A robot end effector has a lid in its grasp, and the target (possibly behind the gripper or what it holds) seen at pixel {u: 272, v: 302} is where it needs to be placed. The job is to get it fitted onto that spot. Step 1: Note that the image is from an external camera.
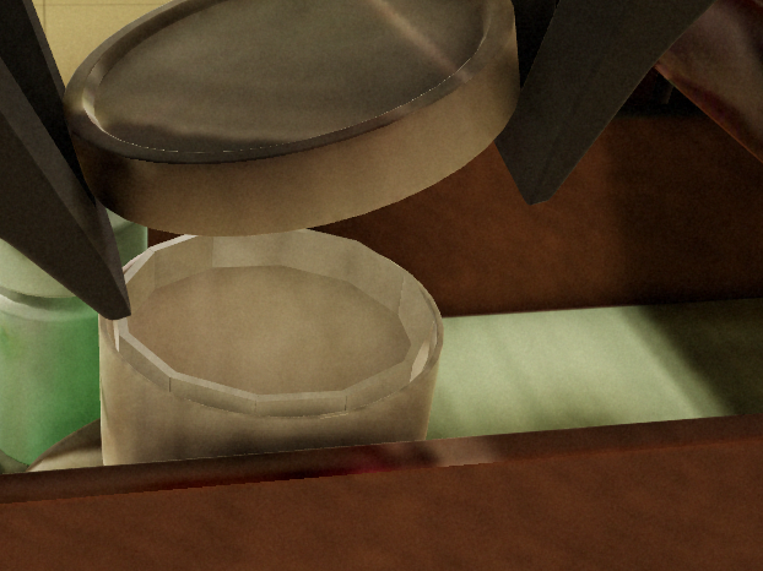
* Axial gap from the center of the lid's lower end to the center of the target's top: 35 mm
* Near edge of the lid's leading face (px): (288, 233)
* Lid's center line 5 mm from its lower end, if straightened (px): (298, 76)
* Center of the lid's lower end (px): (295, 115)
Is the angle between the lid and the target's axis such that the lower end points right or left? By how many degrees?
Right, 15.1°
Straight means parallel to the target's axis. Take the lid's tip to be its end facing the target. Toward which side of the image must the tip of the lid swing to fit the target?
Left
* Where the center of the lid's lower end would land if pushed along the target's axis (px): (275, 350)
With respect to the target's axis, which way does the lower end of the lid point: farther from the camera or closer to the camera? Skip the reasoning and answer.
Farther
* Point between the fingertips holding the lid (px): (316, 227)
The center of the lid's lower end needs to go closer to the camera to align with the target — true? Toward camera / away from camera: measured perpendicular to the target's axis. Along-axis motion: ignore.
No
